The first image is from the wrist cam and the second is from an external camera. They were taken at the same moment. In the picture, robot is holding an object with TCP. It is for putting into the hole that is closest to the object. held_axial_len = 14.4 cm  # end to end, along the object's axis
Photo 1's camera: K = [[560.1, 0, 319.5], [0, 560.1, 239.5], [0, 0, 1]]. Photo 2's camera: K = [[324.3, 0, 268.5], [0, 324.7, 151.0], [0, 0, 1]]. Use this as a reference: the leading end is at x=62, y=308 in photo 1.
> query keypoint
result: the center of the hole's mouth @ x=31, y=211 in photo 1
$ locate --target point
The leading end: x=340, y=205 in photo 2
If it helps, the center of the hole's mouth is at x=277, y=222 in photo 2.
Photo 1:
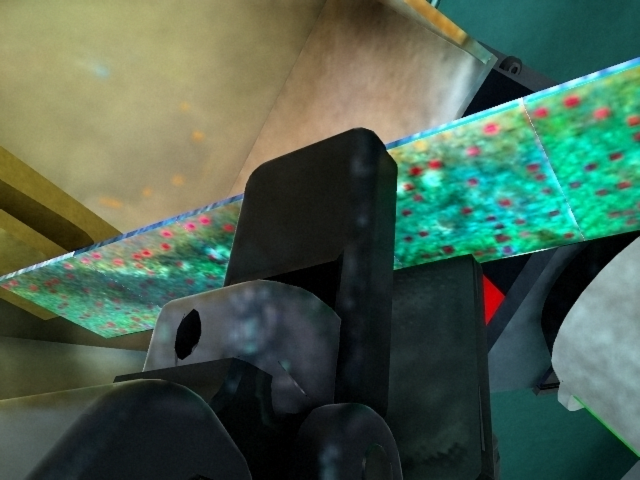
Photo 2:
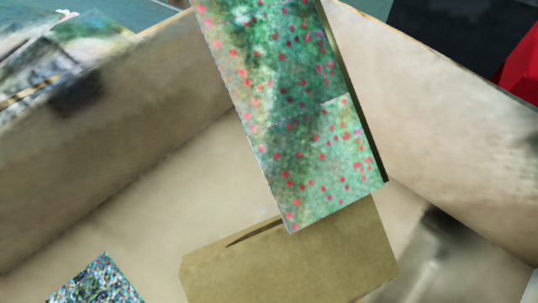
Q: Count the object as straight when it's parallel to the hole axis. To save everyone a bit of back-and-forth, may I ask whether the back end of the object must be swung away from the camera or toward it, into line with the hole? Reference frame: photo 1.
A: Away
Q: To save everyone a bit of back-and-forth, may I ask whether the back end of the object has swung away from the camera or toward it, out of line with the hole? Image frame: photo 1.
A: Toward
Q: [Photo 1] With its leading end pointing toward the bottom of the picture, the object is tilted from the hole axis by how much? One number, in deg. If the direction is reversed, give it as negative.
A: -1
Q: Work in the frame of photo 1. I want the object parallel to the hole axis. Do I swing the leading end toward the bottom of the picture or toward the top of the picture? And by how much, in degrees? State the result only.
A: down, 1°
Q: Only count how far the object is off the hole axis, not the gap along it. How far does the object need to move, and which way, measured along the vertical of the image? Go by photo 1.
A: 24.2 mm toward the top
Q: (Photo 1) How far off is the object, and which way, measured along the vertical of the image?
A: 24.2 mm toward the bottom
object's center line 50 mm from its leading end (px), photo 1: x=215, y=267
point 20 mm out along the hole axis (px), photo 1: x=88, y=187
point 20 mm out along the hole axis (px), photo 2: x=256, y=165
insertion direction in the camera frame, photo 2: [0.35, 0.94, 0.01]
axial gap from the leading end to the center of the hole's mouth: 1.6 mm
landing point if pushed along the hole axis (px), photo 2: x=342, y=211
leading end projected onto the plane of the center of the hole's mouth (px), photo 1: x=57, y=309
